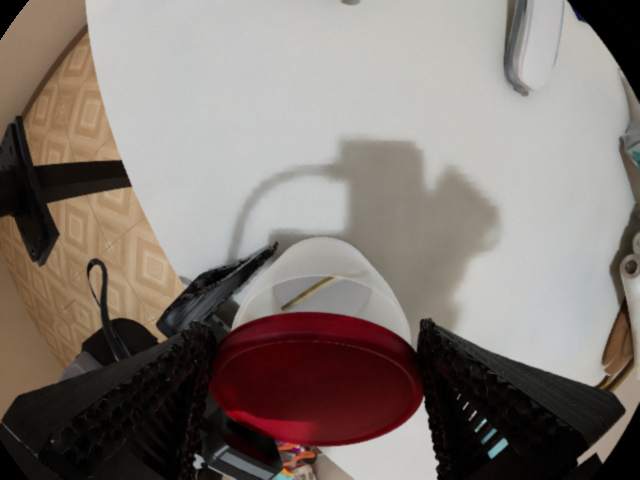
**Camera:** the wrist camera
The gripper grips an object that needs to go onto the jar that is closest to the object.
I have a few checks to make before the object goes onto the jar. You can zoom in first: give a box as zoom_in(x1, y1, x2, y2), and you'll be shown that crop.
zoom_in(170, 180, 470, 480)
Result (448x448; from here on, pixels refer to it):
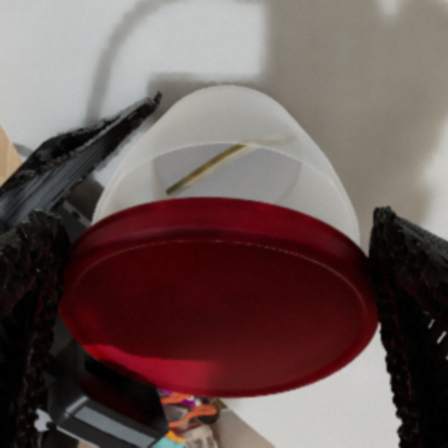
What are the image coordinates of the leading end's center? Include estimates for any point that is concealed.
(217, 315)
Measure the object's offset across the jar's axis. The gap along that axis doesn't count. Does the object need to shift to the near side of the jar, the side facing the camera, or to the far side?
near
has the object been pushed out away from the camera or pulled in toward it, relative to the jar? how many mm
pushed out away from the camera, 8.7 mm
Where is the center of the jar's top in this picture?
(224, 265)
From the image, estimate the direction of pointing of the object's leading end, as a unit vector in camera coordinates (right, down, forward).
[0.05, -0.39, 0.92]
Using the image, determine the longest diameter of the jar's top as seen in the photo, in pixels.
271 px
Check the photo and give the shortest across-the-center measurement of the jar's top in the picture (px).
204 px
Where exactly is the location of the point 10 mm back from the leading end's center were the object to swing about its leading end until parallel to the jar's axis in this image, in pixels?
(216, 339)
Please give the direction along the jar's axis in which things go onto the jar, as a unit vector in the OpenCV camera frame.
[0.02, -0.26, 0.96]
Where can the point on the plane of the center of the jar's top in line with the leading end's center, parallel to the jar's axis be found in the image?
(219, 283)
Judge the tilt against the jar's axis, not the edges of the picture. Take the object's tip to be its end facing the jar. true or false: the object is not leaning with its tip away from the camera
true
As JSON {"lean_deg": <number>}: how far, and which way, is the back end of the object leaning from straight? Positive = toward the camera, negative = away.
{"lean_deg": -8}
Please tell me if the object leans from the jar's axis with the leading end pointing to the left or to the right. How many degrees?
Right, 1°
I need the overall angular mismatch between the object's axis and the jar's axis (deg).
8°
